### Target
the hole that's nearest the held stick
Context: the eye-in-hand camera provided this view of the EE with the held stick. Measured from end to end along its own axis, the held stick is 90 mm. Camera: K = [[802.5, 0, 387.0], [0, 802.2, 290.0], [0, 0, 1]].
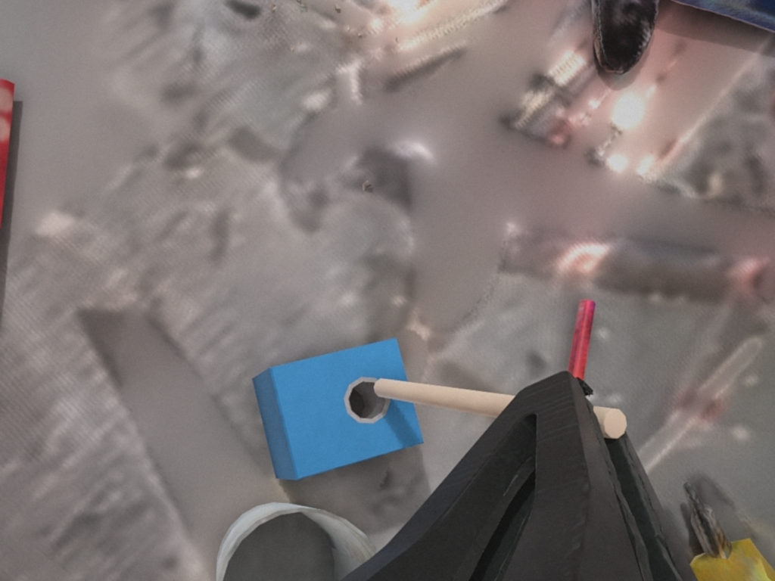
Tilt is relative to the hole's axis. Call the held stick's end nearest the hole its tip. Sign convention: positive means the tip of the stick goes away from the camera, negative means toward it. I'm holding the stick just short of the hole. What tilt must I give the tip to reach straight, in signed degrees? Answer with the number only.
4

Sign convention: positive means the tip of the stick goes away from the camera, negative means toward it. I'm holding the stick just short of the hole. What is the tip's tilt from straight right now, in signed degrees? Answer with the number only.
-4

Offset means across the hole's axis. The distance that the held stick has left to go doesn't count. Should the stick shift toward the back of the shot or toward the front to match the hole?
Toward the front

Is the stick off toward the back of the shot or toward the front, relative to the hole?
Toward the back

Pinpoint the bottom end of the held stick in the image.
[381, 387]

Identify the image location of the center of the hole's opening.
[367, 400]

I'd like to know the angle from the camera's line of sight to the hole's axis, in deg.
18 deg

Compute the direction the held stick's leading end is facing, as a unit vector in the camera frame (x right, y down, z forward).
[-0.42, 0.05, 0.91]

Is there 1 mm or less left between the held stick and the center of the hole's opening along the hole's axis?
no

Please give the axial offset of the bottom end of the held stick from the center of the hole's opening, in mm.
5.4 mm

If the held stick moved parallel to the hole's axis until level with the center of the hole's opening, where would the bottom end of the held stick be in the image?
[375, 389]
